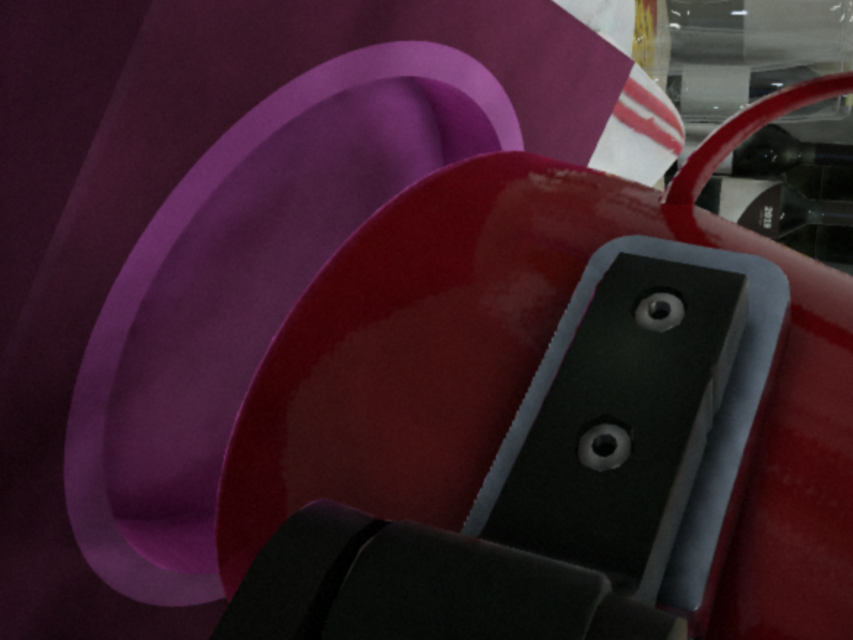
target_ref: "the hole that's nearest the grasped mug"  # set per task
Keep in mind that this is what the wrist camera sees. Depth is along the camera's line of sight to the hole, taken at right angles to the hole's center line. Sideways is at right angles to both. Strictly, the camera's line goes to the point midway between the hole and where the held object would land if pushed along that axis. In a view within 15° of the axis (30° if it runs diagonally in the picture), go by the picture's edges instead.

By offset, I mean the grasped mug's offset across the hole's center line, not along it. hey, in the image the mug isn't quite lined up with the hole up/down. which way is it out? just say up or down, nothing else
down
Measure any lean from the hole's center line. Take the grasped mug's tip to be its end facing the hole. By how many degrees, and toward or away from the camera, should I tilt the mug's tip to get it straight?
4 degrees, toward the camera.
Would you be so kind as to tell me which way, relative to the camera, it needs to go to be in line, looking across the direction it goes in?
Toward the camera
